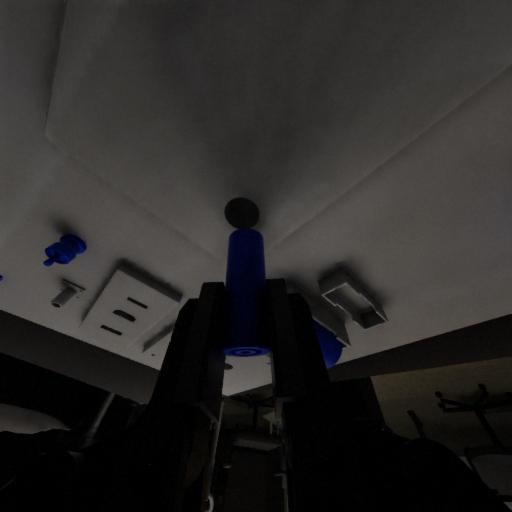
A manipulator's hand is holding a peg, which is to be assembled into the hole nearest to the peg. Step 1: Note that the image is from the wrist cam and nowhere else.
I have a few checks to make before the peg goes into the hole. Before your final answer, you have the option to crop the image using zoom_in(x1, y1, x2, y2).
zoom_in(130, 190, 400, 460)
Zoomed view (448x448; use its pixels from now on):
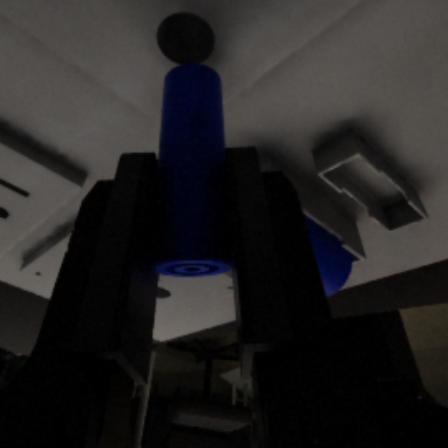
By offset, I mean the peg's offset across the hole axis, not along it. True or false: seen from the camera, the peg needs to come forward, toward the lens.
True
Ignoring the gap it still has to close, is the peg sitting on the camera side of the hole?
No
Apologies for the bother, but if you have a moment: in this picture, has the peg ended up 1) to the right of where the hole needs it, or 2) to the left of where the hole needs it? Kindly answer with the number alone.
1
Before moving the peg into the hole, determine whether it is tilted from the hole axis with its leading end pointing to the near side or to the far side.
Near side
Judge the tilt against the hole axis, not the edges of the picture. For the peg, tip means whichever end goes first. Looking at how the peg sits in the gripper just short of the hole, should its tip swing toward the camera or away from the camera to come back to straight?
Its tip should swing 12° away from the camera.
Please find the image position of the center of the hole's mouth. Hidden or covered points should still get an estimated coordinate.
(185, 40)
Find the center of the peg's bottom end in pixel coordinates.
(192, 82)
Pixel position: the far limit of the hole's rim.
(179, 64)
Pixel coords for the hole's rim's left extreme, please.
(156, 32)
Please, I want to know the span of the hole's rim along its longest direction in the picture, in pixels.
59 px
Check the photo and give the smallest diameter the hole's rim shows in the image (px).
51 px
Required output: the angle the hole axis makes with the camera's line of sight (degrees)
29°
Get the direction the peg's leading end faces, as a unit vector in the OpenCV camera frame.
[-0.03, -0.80, 0.60]
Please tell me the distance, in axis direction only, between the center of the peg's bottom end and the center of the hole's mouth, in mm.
9 mm
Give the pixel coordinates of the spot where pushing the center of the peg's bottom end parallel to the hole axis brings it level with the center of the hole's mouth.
(196, 65)
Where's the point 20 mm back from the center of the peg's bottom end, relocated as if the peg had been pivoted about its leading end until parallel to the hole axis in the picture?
(182, 130)
